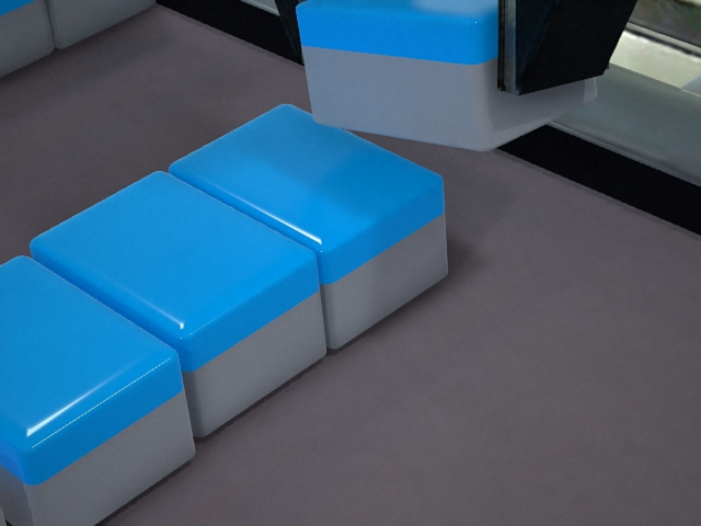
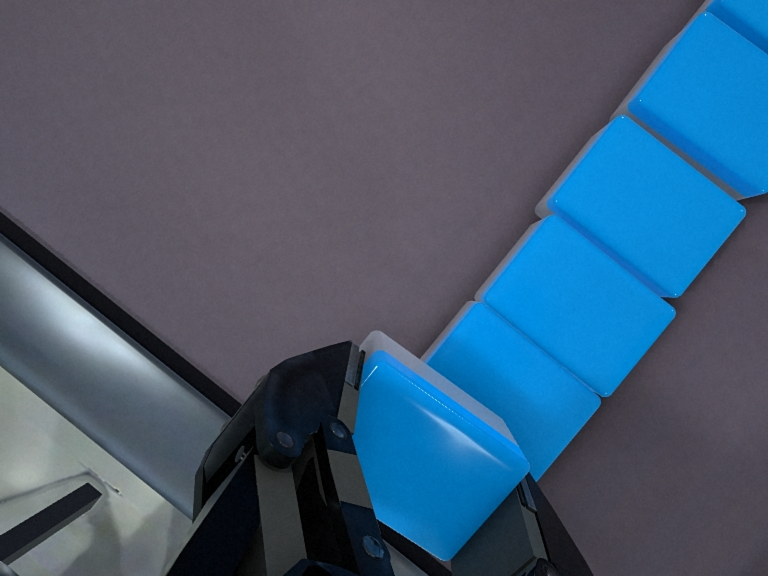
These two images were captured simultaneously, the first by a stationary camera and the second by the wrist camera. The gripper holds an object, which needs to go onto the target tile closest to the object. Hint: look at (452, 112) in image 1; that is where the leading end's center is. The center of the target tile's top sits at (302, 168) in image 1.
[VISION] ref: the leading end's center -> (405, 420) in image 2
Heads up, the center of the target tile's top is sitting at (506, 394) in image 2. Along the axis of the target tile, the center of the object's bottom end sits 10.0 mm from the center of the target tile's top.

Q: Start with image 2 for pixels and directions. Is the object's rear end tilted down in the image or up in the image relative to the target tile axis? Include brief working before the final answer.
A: Leading end at (405, 420)
20 mm back along its center line: (412, 454)
If it were straight, that would be at (405, 437)
The difference has a component of 17.3 px down in the image
At about 3.73 px/mm, that's 17.3 / 3.73 = 4.6 mm
Its rear end leans asin(4.6 / 20) = 13° that way, so its leading end points up in the image
Final answer: Down

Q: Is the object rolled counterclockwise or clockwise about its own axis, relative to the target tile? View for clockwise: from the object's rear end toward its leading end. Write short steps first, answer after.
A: Across its leading end, its midline runs from (368, 464) to (442, 374)
Matched to the target tile, that would run from (367, 463) to (444, 375)
So it's rolled about 2° counterclockwise
Final answer: Counterclockwise

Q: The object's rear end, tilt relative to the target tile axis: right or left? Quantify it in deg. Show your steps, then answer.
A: Leading end at (405, 420)
20 mm back along its center line: (412, 454)
If it were straight, that would be at (405, 437)
The difference has a component of 7.2 px right
At about 3.73 px/mm, that's 7.2 / 3.73 = 1.9 mm
Its rear end leans asin(1.9 / 20) = 5° that way, so its leading end points left
Final answer: Right, 5 degrees

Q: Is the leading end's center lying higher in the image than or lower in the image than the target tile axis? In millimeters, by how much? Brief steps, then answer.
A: Leading end at (405, 420), target tile at (506, 394)
Gap along the axis ≈ 10.0 mm
Pushed straight on, it lands at (404, 412)
Its miss has a component of 19.1 px down in the image
Scale that way ≈ 3.13 px/mm
Offset = 19.1 / 3.13 = 6.1 mm
Final answer: Lower, 6.1 mm

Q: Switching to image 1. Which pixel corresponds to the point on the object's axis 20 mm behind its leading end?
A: (441, 20)

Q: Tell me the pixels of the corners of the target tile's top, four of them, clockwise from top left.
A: (162, 163), (285, 97), (447, 173), (322, 251)

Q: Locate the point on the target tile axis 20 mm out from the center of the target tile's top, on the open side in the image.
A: (293, 87)

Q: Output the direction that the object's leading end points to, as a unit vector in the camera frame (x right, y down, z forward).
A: [0.14, 0.92, 0.37]

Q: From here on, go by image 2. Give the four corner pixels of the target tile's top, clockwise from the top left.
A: (480, 299), (605, 401), (532, 489), (407, 387)

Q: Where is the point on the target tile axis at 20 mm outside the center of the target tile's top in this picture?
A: (519, 407)

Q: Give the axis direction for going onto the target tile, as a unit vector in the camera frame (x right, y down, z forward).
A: [0.03, 0.00, 1.00]

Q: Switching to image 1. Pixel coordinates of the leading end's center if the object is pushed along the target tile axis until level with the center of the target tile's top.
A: (454, 153)
